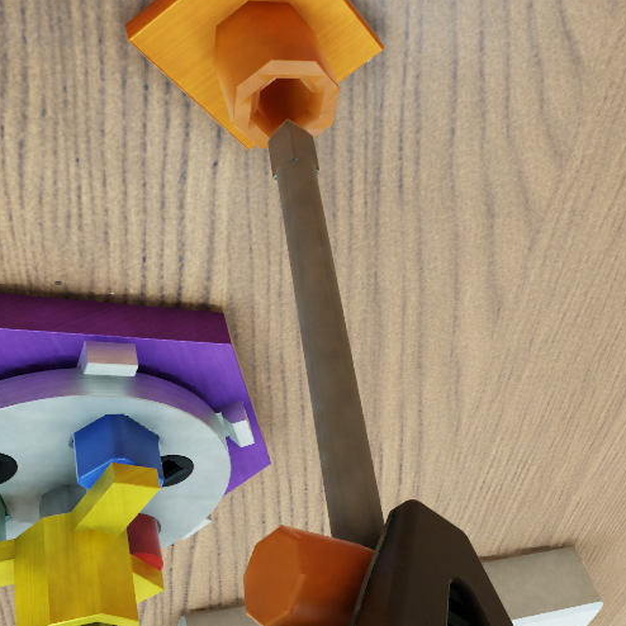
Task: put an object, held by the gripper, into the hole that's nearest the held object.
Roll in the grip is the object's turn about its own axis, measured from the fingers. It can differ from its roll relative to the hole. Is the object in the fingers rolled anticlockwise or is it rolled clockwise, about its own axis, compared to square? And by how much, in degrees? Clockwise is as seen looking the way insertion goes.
5° anticlockwise

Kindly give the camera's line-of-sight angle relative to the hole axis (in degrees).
37

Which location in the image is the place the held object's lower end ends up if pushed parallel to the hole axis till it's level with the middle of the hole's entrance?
(280, 109)

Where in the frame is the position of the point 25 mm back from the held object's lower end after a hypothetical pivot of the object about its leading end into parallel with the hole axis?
(314, 198)

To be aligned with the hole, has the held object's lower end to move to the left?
no

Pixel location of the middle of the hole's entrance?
(286, 106)

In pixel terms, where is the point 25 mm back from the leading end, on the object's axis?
(301, 201)

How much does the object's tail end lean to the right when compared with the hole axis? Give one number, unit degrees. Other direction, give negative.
-7

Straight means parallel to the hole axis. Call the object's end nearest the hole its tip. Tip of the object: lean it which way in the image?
Left

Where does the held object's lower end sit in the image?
(289, 132)

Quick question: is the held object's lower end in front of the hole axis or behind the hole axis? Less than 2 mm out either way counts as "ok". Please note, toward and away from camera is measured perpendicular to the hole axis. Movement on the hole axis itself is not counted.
ok
